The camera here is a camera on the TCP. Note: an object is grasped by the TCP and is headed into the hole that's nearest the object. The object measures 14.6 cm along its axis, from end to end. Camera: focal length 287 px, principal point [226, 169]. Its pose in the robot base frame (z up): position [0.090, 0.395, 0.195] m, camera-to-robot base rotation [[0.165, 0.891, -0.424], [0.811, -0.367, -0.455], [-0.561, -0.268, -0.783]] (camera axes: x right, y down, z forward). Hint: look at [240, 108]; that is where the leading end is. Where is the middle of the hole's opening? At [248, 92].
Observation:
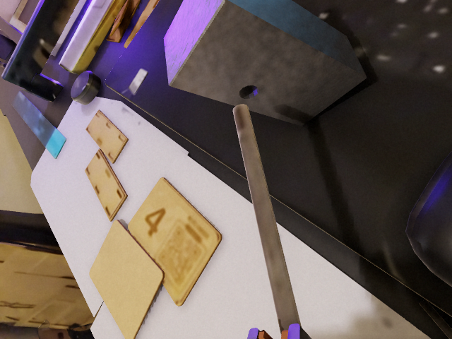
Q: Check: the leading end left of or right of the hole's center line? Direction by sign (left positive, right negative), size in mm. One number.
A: 6.2
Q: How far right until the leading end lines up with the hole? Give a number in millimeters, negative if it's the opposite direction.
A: 6.2
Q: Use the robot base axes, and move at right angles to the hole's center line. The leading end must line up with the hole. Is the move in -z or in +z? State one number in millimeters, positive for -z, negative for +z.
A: 7.1
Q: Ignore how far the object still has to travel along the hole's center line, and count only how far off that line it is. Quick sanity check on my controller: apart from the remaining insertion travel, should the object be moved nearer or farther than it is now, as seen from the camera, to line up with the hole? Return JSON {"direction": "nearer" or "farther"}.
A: {"direction": "farther"}
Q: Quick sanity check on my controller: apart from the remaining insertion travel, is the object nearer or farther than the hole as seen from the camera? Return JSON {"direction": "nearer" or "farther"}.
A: {"direction": "nearer"}
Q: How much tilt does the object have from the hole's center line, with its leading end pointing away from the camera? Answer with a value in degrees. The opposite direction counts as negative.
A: -1
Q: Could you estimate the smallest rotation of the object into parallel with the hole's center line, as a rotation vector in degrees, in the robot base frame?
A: [0, -1, 1]
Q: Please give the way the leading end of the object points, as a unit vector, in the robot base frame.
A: [-1.00, 0.01, 0.02]
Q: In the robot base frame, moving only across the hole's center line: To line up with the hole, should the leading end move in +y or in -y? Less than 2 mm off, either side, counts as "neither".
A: +y
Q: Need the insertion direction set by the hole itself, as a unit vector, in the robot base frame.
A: [-1.00, 0.00, 0.00]
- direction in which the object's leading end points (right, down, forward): [-0.17, -0.90, 0.41]
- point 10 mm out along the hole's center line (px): [252, 107]
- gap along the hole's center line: 12.8 mm
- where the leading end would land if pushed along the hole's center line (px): [235, 89]
